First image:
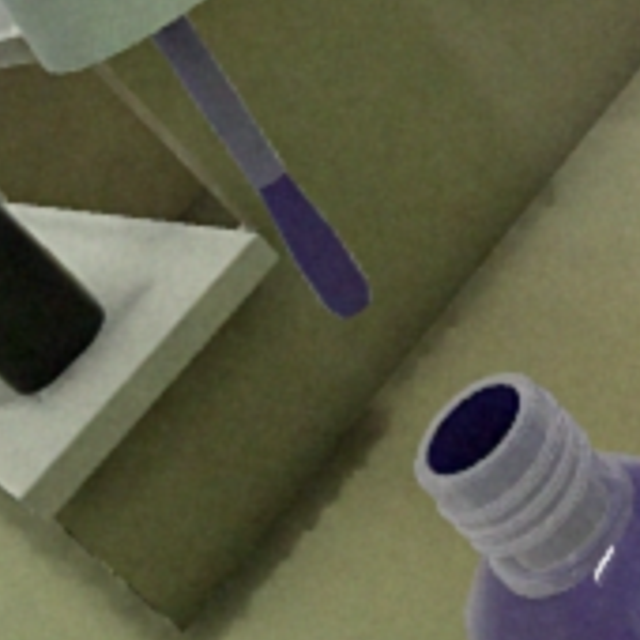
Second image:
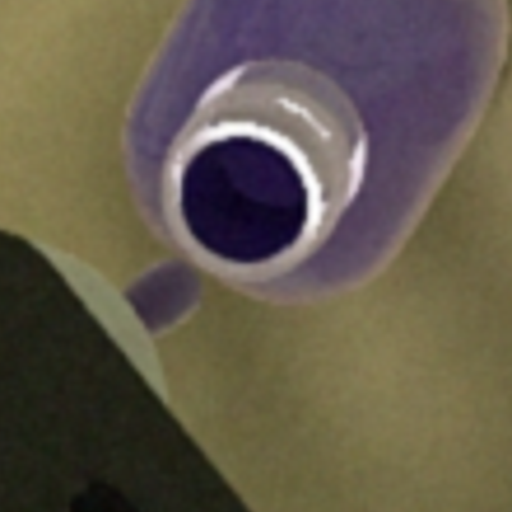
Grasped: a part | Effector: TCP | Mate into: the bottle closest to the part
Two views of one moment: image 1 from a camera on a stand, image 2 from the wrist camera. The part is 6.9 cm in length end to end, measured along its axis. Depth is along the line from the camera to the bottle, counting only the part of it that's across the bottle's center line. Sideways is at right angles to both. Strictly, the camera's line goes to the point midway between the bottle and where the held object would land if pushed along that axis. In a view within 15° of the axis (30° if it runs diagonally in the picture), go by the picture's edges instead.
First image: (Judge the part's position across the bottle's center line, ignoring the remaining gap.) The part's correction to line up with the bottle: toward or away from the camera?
Toward
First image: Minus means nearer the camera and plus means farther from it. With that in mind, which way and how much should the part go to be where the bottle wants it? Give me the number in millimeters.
-2 mm
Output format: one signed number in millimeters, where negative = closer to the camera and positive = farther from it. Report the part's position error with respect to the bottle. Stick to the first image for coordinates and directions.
2
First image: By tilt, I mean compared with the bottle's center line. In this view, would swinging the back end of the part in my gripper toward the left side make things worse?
No
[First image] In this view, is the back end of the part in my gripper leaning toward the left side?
No
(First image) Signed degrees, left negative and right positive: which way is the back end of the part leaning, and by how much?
+9°
